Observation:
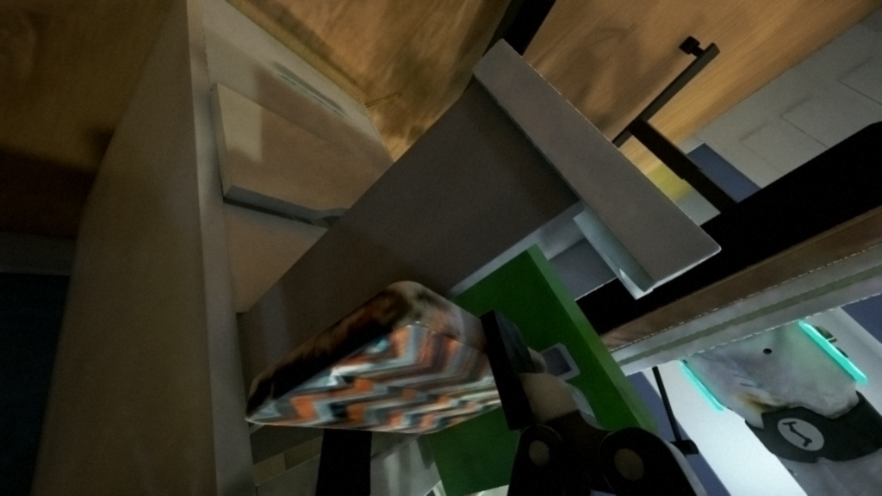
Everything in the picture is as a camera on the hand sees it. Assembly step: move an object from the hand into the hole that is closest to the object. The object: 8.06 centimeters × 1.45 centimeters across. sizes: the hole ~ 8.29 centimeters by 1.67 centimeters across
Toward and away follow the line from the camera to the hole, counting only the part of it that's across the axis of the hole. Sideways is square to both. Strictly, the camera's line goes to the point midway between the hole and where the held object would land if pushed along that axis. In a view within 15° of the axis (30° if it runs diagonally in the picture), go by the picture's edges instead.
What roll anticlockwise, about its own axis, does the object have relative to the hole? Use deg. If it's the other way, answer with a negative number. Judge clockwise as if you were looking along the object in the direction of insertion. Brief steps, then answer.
Across its leading end, its midline runs from (480, 383) to (488, 411)
Matched to the hole, that would run from (481, 383) to (488, 411)
So it's rolled about 0°
Answer: 0

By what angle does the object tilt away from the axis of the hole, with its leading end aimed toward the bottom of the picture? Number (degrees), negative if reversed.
19

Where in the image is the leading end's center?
(484, 397)

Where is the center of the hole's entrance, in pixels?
(507, 385)

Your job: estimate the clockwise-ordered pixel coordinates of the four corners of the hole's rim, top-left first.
(455, 394), (557, 345), (574, 374), (466, 419)

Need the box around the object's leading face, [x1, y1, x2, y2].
[430, 356, 553, 433]

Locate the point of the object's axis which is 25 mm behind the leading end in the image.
(458, 390)

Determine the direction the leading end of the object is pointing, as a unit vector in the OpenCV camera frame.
[0.60, 0.46, 0.65]

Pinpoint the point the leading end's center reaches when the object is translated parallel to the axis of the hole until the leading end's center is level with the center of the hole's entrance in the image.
(507, 383)

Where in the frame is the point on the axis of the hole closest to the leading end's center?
(484, 400)

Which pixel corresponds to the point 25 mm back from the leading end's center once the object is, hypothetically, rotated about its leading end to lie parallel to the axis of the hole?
(458, 413)

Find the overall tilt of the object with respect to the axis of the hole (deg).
22
